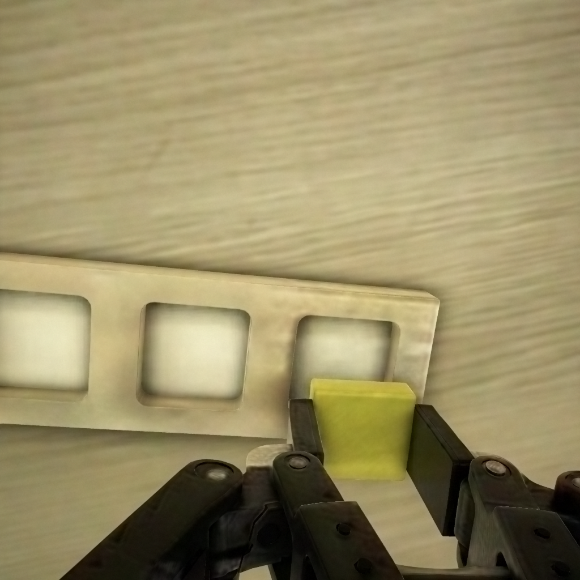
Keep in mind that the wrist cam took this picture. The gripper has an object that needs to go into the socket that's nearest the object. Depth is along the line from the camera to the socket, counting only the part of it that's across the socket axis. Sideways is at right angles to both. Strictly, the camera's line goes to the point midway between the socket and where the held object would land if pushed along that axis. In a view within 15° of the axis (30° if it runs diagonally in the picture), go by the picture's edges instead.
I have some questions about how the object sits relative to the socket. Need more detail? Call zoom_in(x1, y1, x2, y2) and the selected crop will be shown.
zoom_in(230, 250, 510, 530)
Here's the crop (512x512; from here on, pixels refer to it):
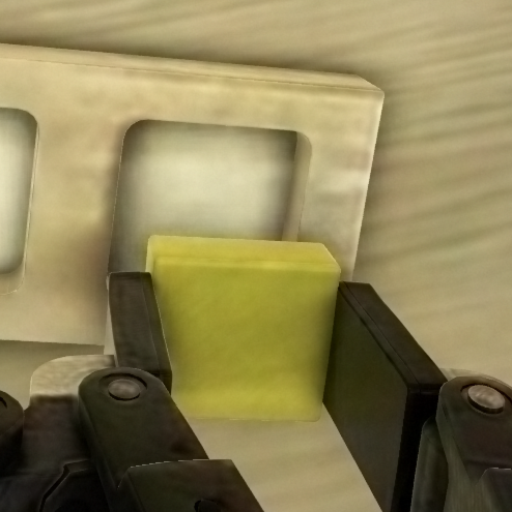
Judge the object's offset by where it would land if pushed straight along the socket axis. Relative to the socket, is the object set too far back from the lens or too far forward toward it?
Too far back from the lens, 14.3 mm.
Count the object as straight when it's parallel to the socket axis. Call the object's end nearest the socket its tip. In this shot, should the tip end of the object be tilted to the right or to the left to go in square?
It should be tilted to the left.
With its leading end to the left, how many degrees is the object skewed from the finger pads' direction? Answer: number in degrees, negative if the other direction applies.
0
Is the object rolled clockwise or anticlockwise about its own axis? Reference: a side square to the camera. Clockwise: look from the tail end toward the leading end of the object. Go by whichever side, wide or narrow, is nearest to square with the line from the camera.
clockwise
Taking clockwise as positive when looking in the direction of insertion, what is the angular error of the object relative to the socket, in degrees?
-2°
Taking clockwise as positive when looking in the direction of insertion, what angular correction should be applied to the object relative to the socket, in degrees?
2°
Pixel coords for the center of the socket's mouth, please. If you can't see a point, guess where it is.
[208, 217]
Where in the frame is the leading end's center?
[228, 313]
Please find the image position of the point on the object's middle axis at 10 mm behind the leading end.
[239, 341]
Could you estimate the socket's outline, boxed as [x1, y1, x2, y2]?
[103, 116, 315, 313]
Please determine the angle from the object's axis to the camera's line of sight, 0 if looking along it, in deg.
29°
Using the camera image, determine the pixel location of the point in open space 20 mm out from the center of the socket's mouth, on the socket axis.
[232, 261]
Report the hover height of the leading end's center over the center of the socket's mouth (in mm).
9.1 mm
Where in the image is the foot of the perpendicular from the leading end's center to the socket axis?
[219, 236]
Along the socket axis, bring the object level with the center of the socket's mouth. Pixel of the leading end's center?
[217, 291]
